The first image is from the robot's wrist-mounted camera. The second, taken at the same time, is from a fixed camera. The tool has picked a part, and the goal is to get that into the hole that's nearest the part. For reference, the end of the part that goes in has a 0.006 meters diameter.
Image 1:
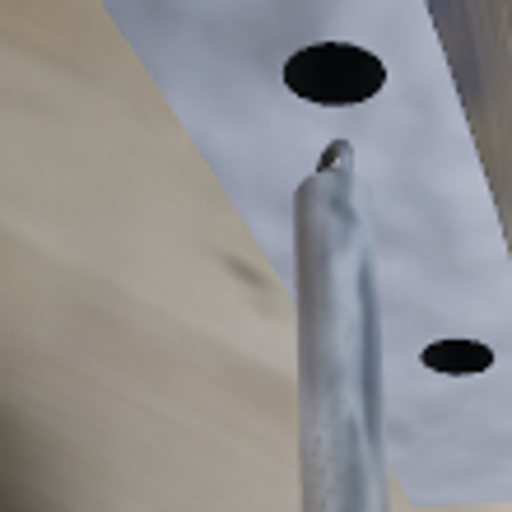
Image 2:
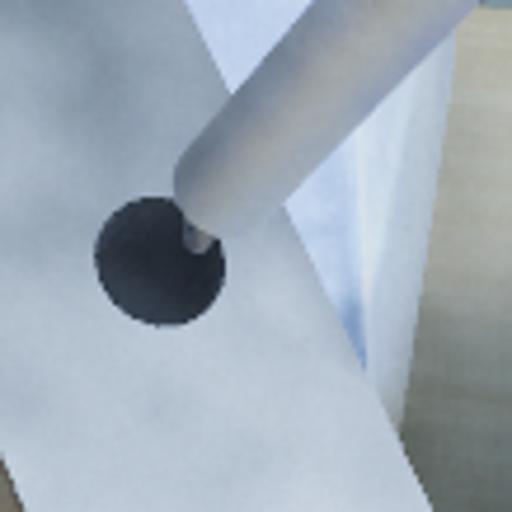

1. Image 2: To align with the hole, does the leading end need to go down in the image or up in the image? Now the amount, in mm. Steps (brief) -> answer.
Leading end at (194, 219), hole at (160, 261)
Gap along the axis ≈ 8.3 mm
Pushed straight in, it lands at (160, 259)
Its miss has a component of 2.2 px up in the image
Scale that way ≈ 16.01 px/mm
Offset = 2.2 / 16.01 = 0.1 mm
Final answer: Down, 0.1 mm
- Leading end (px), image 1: (331, 145)
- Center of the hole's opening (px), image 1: (334, 74)
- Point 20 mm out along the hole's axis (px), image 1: (327, 261)
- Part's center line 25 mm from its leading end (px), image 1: (341, 403)
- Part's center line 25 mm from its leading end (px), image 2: (340, 59)
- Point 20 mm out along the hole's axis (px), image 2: (247, 158)
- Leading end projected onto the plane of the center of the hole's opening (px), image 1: (334, 73)
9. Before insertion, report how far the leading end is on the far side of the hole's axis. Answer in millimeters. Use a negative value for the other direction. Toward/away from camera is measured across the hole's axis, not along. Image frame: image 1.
-0.1
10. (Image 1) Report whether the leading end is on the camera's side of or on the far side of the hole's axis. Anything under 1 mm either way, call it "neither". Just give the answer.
neither
